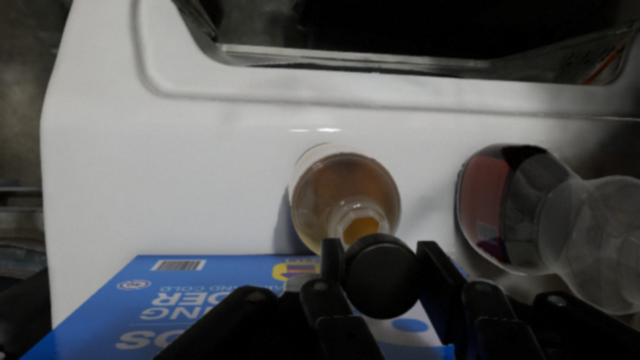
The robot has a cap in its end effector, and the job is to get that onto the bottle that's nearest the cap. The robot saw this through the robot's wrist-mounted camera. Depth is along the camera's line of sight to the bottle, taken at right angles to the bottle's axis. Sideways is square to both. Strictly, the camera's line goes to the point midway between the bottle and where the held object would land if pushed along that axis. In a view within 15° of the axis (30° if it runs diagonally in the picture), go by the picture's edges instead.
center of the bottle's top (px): (365, 238)
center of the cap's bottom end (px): (378, 270)
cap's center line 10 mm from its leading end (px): (383, 278)
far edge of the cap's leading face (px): (397, 303)
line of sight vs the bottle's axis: 19°
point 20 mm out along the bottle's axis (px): (373, 252)
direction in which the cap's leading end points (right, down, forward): [-0.04, -0.07, 1.00]
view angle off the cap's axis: 19°
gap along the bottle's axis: 32.1 mm
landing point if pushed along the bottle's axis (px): (364, 246)

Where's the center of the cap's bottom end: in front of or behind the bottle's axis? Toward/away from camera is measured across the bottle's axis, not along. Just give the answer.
behind

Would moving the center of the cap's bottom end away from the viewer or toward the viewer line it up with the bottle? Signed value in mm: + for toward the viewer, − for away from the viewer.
2.7

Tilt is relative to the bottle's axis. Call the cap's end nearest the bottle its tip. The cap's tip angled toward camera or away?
away

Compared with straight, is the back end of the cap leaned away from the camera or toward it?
Toward the camera

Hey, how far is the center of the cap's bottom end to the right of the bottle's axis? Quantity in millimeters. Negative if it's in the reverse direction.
-2.1
